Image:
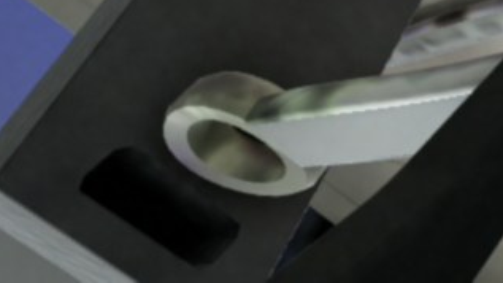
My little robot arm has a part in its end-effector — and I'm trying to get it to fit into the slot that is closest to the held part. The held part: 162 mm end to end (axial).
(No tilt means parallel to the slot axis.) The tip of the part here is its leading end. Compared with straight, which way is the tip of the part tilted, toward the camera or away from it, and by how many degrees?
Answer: Toward the camera, 18°
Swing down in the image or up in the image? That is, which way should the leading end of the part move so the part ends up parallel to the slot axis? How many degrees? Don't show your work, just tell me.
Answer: up, 1 deg
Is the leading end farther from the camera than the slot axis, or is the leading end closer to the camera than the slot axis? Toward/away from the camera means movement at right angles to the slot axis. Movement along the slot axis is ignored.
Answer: farther
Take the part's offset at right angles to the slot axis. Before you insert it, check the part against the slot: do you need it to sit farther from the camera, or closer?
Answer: Closer
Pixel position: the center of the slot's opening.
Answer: [164, 206]
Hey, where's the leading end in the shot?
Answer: [192, 145]
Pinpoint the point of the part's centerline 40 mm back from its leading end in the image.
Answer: [406, 97]
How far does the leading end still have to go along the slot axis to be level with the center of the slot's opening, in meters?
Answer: 0.0073 m
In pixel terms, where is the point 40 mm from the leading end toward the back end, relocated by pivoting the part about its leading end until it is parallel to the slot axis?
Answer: [336, 113]
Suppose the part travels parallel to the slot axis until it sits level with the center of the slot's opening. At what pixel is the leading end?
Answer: [171, 150]
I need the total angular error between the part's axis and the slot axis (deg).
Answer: 18 deg
